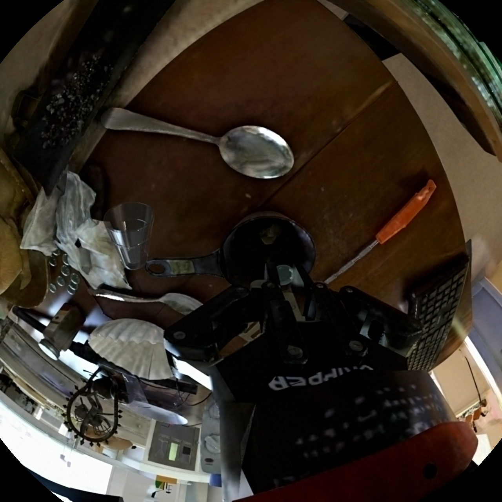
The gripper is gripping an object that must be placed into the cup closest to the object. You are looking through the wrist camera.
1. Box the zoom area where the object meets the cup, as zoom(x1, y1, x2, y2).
zoom(140, 160, 370, 390)
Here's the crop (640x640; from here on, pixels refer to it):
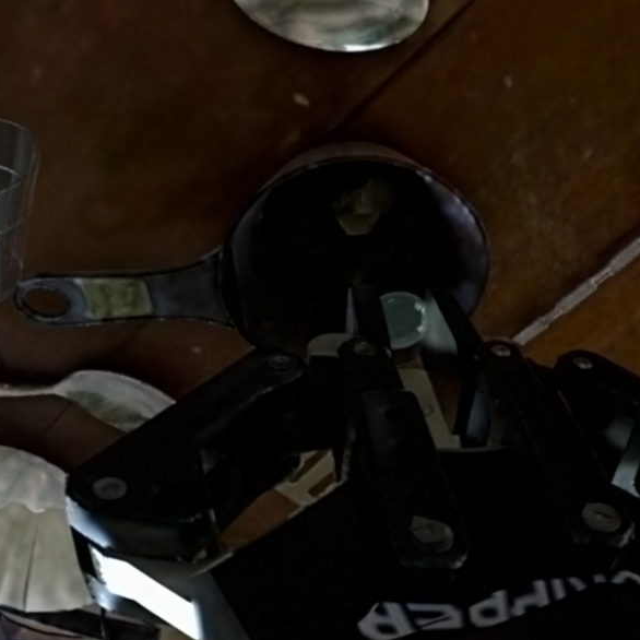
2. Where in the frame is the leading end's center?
(395, 312)
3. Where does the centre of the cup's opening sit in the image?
(357, 281)
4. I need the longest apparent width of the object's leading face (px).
62 px
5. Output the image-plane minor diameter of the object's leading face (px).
47 px
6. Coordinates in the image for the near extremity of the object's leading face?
(393, 288)
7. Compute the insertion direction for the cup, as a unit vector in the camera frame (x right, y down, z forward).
[0.02, -0.50, 0.87]
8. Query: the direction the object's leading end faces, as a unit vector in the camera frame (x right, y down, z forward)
[0.00, -0.56, 0.83]
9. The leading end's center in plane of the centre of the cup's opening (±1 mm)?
No
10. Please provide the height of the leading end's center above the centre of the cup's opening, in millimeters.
21.6 mm
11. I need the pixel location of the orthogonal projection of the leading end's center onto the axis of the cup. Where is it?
(360, 321)
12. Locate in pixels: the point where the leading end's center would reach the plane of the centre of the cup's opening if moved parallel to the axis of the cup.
(388, 273)
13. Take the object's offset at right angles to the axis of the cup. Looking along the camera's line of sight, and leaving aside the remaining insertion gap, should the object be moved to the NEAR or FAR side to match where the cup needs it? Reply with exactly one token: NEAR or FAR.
FAR
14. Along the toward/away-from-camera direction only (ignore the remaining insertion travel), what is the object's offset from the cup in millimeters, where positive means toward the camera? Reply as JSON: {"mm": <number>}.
{"mm": 1.3}
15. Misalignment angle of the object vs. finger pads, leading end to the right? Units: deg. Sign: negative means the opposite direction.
0.3
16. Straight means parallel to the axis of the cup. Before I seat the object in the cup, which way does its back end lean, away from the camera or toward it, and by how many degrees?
Away from the camera, by 3.9 degrees.
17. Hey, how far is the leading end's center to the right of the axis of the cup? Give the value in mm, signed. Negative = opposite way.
10.5
